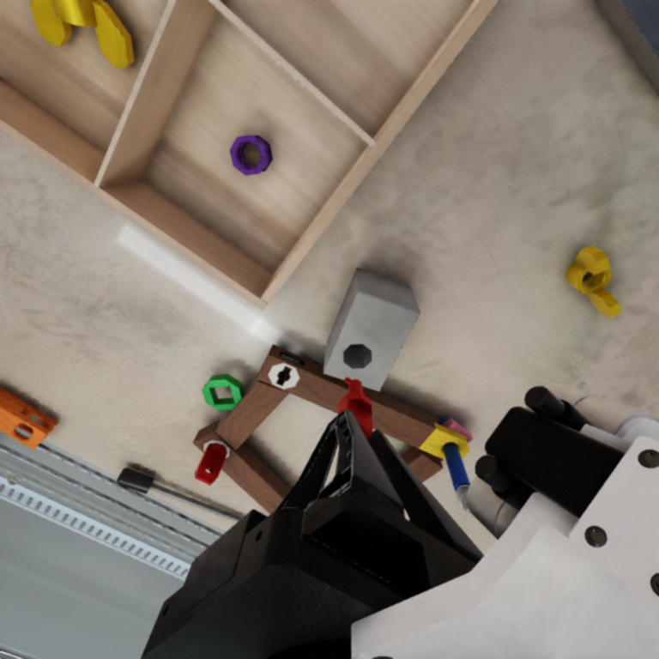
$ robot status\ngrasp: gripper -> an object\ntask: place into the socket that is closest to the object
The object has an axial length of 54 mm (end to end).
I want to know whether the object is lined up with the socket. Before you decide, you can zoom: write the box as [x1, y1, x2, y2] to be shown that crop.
[280, 300, 410, 430]
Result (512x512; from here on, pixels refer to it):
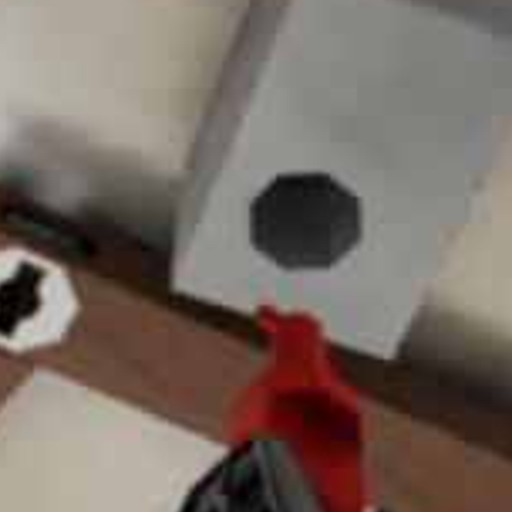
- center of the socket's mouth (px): [304, 222]
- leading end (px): [297, 328]
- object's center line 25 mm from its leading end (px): [296, 435]
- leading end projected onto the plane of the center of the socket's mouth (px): [296, 230]
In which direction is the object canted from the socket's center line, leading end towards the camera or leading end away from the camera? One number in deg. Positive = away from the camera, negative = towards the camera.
0.2
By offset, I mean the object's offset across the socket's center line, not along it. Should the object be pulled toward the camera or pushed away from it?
pulled
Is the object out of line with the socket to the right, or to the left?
left
